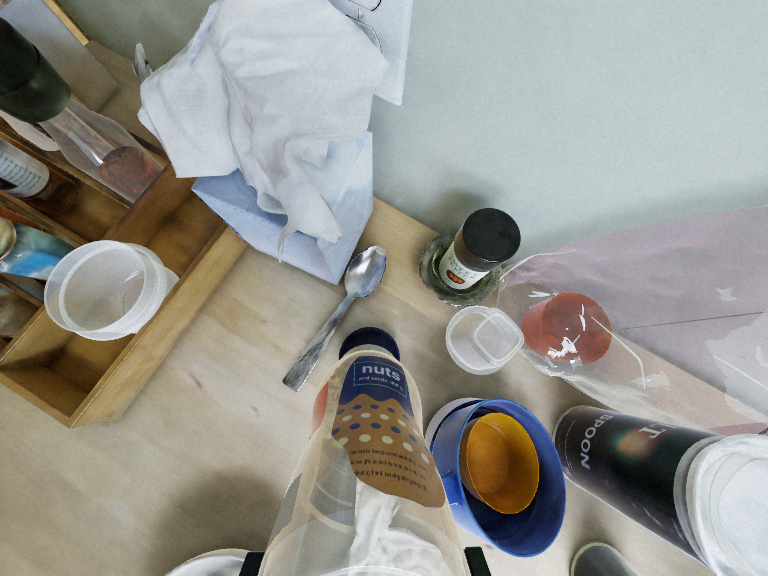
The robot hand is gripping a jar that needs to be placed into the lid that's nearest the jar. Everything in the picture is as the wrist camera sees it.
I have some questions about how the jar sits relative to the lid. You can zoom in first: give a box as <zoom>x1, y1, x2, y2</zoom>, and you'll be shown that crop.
<zoom>180, 146, 610, 576</zoom>
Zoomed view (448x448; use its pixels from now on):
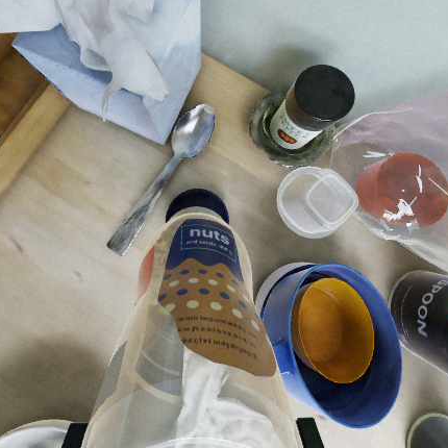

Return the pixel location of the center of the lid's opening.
(197, 220)

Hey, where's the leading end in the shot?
(196, 237)

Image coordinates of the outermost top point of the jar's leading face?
(196, 206)

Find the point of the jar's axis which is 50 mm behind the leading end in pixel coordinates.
(195, 265)

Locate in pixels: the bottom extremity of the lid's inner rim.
(197, 252)

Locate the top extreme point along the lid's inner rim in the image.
(197, 189)

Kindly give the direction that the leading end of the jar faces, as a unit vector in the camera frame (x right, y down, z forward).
[-0.04, -0.15, 0.99]

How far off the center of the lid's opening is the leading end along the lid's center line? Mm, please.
Hard to tell from nearly end-on: roughly 10 to 44 mm. A look from the side would settle it.

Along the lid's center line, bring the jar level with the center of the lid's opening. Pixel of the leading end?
(196, 236)

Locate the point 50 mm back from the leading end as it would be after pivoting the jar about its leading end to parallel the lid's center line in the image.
(195, 240)

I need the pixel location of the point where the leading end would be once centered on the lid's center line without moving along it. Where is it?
(197, 220)

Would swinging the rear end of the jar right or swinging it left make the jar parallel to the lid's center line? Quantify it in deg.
left, 0.3°

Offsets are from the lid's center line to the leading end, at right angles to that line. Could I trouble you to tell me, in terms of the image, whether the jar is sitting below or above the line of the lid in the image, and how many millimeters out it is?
Below, 15.7 mm

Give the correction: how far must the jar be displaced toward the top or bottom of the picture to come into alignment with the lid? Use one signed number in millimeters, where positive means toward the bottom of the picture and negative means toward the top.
-15.7 mm

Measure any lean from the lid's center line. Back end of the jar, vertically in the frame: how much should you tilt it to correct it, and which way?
22.4°, up

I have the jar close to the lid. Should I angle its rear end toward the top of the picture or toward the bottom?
Top
